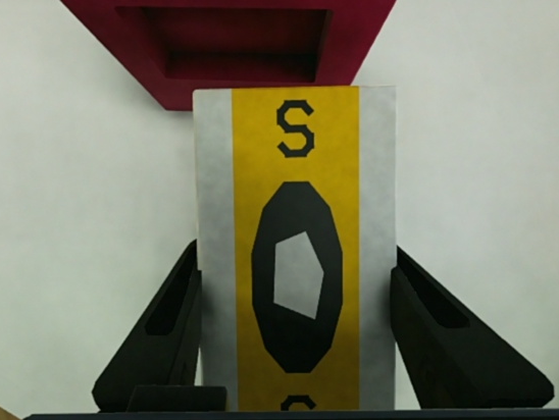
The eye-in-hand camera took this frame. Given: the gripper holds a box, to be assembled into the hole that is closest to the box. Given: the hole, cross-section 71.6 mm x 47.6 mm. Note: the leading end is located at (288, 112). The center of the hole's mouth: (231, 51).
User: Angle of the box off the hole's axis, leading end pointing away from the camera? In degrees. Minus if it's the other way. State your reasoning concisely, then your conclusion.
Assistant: If it were straight, the box would be seen about 70° from end-on
It's seen about 69° from end-on
Its rear end leans 70 - 69 = 1° closer to the camera, so its leading end points farther from the camera
So: 1

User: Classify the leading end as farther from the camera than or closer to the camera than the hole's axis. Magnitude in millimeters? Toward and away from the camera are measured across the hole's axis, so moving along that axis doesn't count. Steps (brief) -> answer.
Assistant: Leading end at (288, 112), hole at (231, 51)
Gap along the axis ≈ 22.2 mm
Pushed straight in, it lands at (292, 55)
Its miss has a component of 1.0 px closer to the camera
Scale that way ≈ 1.46 px/mm
Offset = 1.0 / 1.46 = 0.7 mm
So: 0.7 mm closer

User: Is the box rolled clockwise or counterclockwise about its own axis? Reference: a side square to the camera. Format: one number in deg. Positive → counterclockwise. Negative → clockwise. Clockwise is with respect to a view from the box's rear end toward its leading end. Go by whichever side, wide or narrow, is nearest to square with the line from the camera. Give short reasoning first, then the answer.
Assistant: Across its leading end, its midline runs from (204, 114) to (373, 110)
Square to the camera, that would run from (206, 117) to (376, 106)
So it's rolled about 6° clockwise
So: -6

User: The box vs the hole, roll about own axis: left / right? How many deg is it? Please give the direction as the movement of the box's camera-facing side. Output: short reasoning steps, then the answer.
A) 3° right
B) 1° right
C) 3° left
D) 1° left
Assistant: Across its leading end, its midline runs from (204, 114) to (373, 110)
Matched to the hole, that would run from (205, 115) to (374, 108)
So it's rolled about 3° right
So: A

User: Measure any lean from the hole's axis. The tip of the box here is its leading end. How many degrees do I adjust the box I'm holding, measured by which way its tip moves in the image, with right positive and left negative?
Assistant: 4°
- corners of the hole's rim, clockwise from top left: (111, 6), (334, 9), (314, 83), (166, 78)
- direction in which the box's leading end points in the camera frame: [-0.02, -1.00, -0.05]
